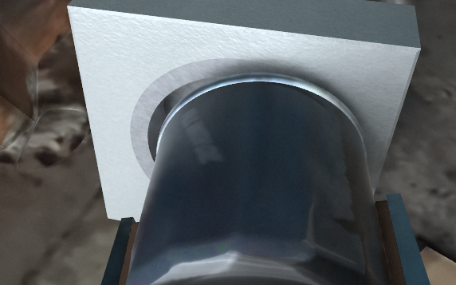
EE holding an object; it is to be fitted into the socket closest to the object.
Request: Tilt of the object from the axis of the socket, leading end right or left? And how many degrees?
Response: Left, 7°
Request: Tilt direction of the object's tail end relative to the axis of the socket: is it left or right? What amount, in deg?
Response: Right, 7°
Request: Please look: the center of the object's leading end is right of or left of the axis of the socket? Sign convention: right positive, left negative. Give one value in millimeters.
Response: +7
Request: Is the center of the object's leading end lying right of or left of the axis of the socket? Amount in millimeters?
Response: Right, 7 mm
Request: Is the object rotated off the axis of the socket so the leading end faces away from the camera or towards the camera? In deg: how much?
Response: Away, 3°
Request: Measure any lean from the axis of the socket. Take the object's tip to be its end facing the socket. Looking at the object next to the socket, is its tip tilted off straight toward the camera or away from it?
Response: Its tip is tilted off away from the camera.
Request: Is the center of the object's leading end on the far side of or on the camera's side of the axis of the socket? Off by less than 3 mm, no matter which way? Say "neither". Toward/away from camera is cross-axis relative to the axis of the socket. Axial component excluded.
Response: Camera's side
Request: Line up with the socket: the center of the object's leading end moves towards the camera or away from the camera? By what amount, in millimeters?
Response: Away, 10 mm
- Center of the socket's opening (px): [239, 155]
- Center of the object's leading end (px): [259, 154]
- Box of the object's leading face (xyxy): [160, 69, 363, 221]
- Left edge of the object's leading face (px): [160, 139]
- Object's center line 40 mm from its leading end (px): [256, 253]
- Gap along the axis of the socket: 7 mm
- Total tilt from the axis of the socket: 8°
